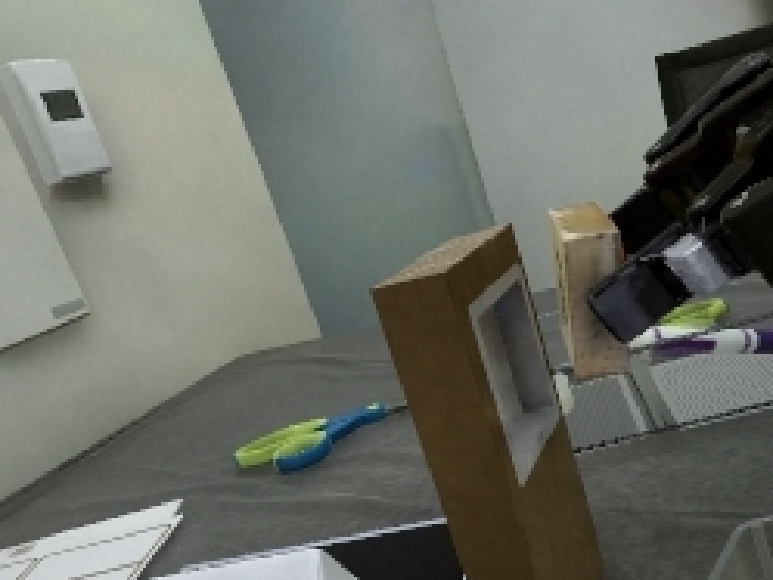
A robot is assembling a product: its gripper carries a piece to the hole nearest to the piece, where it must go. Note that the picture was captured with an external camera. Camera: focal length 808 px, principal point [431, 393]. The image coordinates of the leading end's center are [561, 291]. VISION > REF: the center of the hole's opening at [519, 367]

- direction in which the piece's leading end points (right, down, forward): [-0.98, 0.14, 0.10]
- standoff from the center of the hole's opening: 18 mm
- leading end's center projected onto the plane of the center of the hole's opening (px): [514, 301]

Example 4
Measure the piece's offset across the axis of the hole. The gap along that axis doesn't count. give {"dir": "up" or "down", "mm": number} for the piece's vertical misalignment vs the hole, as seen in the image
{"dir": "up", "mm": 24}

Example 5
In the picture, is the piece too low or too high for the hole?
It's too high in the picture.

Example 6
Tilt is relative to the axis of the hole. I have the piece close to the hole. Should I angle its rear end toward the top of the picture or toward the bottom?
Top

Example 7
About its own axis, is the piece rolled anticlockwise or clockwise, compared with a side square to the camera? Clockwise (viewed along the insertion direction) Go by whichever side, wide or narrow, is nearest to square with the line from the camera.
anticlockwise

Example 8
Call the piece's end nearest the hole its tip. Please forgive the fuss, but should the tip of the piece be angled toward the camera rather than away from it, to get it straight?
No

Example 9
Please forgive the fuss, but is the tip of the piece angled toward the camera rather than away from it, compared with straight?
Yes

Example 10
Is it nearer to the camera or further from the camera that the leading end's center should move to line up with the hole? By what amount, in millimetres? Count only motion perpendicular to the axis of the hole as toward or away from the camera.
Unclear from this view: probably between 17 mm nearer and 2 mm nearer. A closer look or another angle would help.
